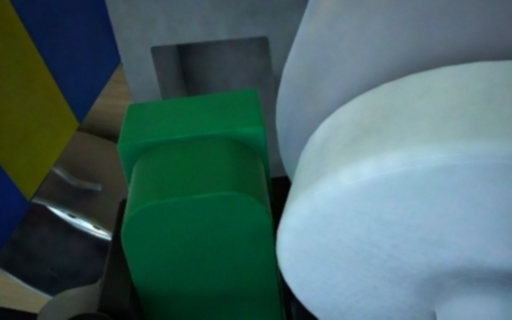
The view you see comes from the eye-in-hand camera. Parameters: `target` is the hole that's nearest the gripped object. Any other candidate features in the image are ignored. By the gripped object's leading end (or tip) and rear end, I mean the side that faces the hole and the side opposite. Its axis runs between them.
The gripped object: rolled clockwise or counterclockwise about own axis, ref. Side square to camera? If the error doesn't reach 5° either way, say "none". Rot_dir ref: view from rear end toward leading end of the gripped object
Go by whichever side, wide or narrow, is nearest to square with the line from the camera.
counterclockwise

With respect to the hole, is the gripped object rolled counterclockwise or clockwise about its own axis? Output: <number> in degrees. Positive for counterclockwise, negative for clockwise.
-2.1

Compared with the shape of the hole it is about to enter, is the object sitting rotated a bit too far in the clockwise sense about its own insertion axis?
Yes

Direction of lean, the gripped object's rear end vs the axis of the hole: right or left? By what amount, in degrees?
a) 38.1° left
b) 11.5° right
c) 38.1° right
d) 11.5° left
b

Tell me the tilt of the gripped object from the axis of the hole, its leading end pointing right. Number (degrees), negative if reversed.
-11.5

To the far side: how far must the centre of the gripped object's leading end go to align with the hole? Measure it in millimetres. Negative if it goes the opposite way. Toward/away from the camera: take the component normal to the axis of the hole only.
-3.6

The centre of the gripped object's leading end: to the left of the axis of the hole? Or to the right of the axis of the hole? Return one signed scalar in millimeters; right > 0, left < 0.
+1.1

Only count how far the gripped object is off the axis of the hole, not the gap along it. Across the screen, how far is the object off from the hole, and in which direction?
1.1 mm to the right

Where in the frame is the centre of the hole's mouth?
(227, 146)

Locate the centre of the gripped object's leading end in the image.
(211, 203)

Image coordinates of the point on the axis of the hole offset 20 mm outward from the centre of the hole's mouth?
(214, 182)

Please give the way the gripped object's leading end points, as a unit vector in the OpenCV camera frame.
[-0.08, -0.52, 0.85]

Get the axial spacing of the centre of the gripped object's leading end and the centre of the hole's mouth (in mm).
24.6

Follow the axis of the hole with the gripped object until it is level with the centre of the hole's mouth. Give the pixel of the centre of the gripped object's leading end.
(227, 156)

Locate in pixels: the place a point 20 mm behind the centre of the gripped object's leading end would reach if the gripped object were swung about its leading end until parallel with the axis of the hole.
(194, 252)
